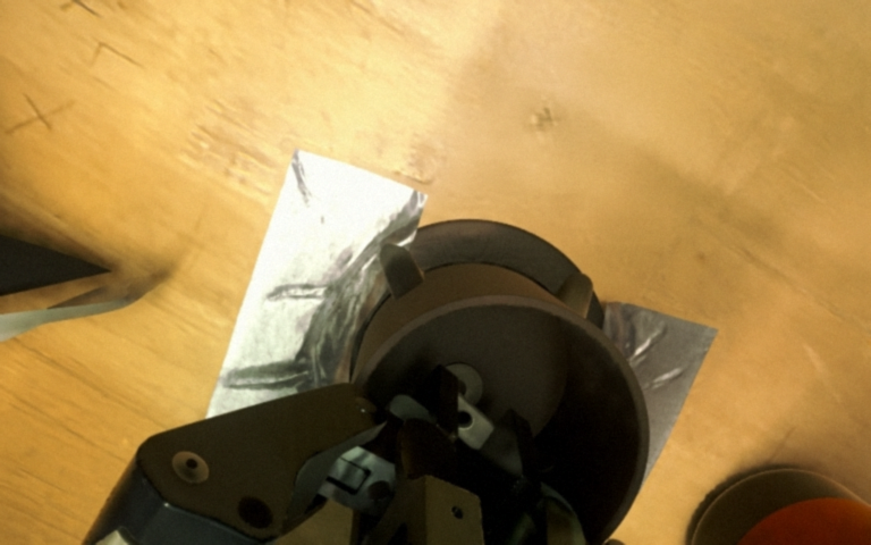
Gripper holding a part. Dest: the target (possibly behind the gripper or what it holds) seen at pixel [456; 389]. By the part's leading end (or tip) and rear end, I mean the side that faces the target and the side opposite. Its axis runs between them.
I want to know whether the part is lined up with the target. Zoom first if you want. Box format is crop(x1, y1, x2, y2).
crop(360, 340, 540, 520)
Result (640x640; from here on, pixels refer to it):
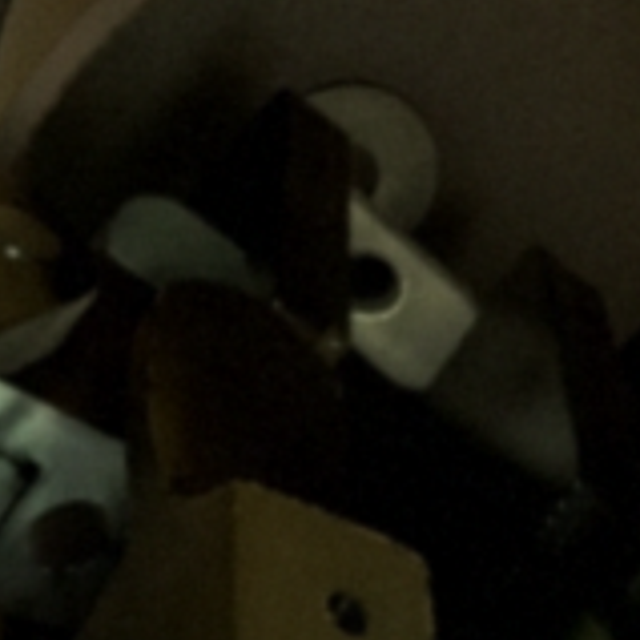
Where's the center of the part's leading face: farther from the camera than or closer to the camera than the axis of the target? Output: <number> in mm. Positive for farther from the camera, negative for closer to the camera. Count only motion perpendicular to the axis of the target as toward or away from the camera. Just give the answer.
-3.0
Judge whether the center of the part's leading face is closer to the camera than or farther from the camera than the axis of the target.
closer
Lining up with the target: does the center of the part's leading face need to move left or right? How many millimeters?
0.0 mm
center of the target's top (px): (343, 177)
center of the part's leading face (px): (364, 270)
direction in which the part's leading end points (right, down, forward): [-0.05, -0.18, 0.98]
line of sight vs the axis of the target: 22°
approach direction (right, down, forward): [-0.05, -0.18, 0.98]
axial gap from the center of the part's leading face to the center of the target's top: 28.8 mm
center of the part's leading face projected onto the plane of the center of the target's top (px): (337, 149)
